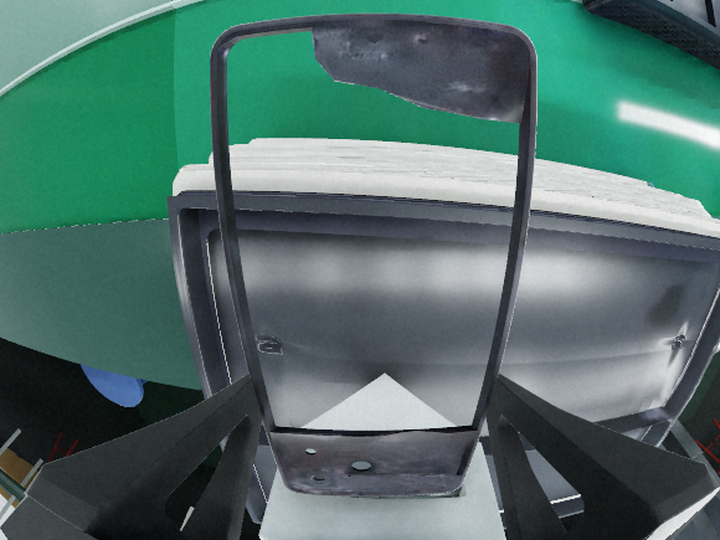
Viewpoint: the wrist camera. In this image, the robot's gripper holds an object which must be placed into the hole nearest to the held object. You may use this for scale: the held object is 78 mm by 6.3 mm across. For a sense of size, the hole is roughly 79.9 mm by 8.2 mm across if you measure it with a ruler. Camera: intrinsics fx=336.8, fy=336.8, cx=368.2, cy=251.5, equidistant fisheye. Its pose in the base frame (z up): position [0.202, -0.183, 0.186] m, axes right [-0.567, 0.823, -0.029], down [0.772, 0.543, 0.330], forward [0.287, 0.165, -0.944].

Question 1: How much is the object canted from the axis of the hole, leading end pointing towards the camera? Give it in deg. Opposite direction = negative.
-1
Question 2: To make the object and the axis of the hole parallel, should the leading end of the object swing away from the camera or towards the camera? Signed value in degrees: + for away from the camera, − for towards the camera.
-1
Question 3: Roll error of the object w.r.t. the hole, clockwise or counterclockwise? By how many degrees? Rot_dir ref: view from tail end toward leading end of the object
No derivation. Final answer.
2 deg counterclockwise
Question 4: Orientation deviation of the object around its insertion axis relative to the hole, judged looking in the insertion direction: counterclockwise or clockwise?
counterclockwise
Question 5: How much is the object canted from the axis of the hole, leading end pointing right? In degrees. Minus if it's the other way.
3
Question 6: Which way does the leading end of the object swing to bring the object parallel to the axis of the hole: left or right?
Left
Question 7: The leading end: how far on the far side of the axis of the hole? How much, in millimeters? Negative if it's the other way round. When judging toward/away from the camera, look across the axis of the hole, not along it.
-7
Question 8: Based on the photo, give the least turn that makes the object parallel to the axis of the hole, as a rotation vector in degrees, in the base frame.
[1, -1, -3]
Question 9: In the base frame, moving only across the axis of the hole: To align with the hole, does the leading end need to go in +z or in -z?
-z
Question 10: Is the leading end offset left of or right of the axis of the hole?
Left
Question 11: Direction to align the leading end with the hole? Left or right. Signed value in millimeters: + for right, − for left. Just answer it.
5
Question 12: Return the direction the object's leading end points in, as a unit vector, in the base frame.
[0.82, 0.57, -0.02]
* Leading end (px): (373, 492)
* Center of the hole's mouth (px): (385, 491)
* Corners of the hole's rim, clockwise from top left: (304, 478), (464, 483), (467, 496), (301, 492)
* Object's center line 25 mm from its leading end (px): (373, 463)
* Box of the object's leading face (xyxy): [295, 482, 452, 497]
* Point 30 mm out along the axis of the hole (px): (391, 458)
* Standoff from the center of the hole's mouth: 11 mm
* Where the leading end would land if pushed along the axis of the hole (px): (372, 503)
